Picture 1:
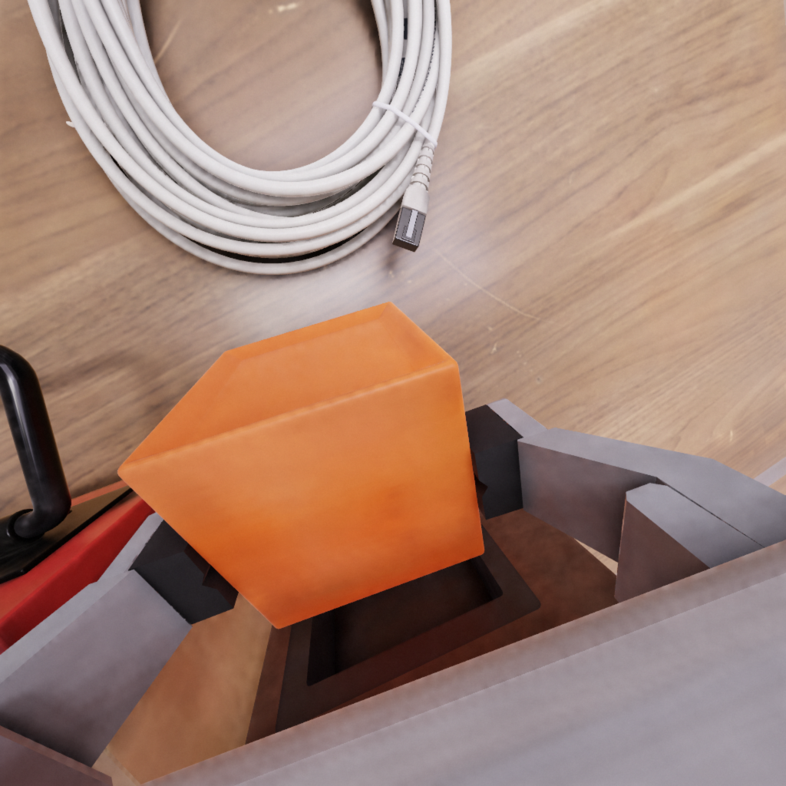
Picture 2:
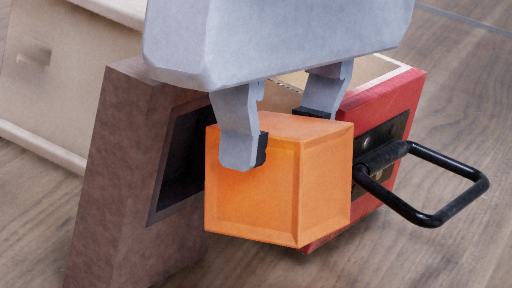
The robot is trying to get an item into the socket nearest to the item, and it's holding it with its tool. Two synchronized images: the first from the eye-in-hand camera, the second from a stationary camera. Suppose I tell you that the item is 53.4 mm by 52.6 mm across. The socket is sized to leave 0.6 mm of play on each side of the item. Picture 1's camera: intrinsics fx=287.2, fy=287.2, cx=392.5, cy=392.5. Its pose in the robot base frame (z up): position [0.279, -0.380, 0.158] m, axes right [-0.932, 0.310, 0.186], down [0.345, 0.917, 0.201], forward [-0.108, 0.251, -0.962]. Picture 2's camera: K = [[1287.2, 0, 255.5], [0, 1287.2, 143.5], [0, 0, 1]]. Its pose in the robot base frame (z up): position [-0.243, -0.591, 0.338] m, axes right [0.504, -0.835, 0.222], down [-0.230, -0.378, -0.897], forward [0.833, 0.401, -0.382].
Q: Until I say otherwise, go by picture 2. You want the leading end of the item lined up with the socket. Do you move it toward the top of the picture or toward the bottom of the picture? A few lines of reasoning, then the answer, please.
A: Leading end at [232, 168], socket at [195, 153]
Gap along the axis ≈ 23.1 mm
Pushed straight in, it lands at [195, 151]
Its miss has a component of 1.6 px toward the top of the picture
Scale that way ≈ 1.95 px/mm
Offset = 1.6 / 1.95 = 0.8 mm
Answer: Down
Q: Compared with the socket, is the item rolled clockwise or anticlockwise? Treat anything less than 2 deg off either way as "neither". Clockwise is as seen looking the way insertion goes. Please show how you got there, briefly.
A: Across its leading end, its midline runs from [231, 219] to [233, 117]
Matched to the socket, that would run from [233, 218] to [232, 118]
So it's rolled about 3° clockwise
Answer: Clockwise
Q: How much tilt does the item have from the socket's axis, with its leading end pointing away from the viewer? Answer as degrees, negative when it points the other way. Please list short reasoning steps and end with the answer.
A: If it were straight, the item would be seen about 66° from end-on
It's seen about 59° from end-on
Its back end leans 66 - 59 = 7° toward the viewer, so its leading end points away from the viewer
Answer: 7
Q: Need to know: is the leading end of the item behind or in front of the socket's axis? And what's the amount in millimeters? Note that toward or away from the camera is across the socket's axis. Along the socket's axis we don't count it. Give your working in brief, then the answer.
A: Picture 2: leading end at [232, 168], socket at [195, 153]
Picture 1: leading end at [369, 506], socket at [390, 559]
Let g be the gap along the axis, d the offset away from picture 2's camera, and s the offset downward in picture 2
s ≈ -0.8 mm
In picture 2 it looks 20.5 mm out along the axis: 0.9 g + 0.44 d = 20.5
In picture 1 it looks 0.1 mm across the axis (right is positive): -0.84 d + 0.54 s = 0.1
Solving: g = 23.1 mm, d = -0.6 mm
Answer: In front, 0.6 mm
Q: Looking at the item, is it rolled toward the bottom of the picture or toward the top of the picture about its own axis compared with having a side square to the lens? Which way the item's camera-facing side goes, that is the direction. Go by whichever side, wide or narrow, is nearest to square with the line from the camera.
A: Down
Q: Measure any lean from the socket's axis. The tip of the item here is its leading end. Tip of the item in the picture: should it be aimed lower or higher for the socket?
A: higher
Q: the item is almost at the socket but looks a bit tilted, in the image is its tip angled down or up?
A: its tip is angled down.
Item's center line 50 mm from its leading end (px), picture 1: [310, 369]
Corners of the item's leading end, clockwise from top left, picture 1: [296, 475], [423, 432], [486, 555], [276, 632]
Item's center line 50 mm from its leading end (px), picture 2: [320, 183]
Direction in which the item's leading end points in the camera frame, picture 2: [-0.86, -0.13, 0.50]
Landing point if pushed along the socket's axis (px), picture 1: [391, 561]
